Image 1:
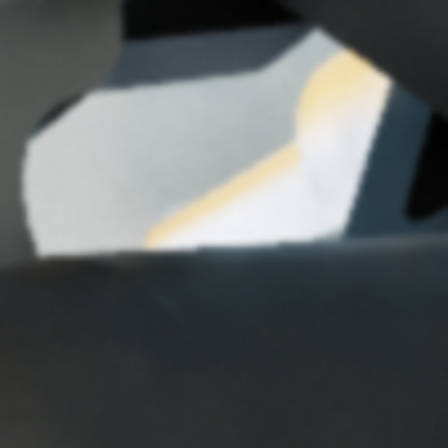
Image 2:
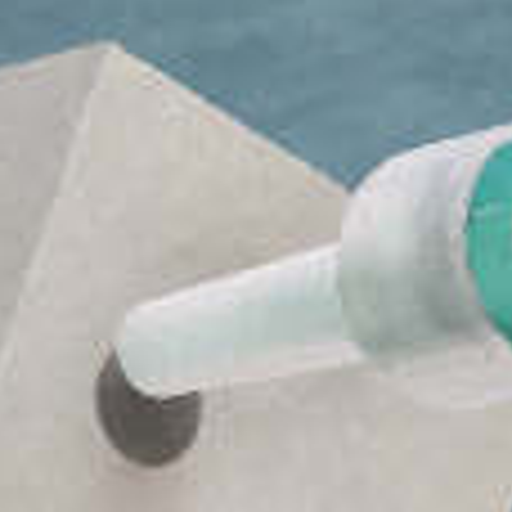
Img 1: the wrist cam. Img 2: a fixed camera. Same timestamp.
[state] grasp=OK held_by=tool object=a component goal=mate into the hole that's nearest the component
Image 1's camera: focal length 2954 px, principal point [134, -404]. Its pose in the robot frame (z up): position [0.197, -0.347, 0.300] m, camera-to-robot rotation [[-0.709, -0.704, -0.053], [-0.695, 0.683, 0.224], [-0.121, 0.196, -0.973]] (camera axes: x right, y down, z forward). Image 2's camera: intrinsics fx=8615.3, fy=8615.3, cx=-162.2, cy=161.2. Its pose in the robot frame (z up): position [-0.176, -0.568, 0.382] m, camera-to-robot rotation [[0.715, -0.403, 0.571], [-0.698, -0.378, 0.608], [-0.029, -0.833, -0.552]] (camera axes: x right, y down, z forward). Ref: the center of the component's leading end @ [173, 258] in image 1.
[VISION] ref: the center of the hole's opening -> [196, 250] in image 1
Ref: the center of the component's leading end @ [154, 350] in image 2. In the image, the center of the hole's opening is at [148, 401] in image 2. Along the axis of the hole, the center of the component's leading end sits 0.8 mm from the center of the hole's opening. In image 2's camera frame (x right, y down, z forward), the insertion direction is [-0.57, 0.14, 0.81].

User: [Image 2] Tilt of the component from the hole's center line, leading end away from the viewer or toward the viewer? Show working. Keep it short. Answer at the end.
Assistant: Leading end at [154, 350]
30 mm back along its center line: [439, 279]
If it were straight, that would be at [452, 287]
The difference has a component of 10.3 px toward the viewer
At about 12.85 px/mm, that's 10.3 / 12.85 = 0.8 mm
Its tail end leans asin(0.8 / 30) = 2° that way, so its leading end points away from the viewer
Final answer: Away
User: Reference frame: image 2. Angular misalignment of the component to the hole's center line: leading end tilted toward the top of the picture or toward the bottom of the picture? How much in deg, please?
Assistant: Down, 1°
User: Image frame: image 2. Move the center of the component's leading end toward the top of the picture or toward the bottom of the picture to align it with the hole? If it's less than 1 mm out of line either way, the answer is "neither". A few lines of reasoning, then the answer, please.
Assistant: Leading end at [154, 350], hole at [148, 401]
Gap along the axis ≈ 0.8 mm
Pushed straight in, it lands at [147, 351]
Its miss has a component of 49.4 px toward the top of the picture
Scale that way ≈ 15.87 px/mm
Offset = 49.4 / 15.87 = 3.1 mm
Final answer: Down
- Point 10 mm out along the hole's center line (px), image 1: [261, 213]
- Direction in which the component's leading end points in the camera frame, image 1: [-0.51, 0.43, 0.74]
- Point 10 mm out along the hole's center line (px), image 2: [244, 382]
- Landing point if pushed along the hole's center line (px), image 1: [168, 261]
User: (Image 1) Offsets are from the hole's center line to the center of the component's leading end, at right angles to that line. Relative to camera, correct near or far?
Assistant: Far
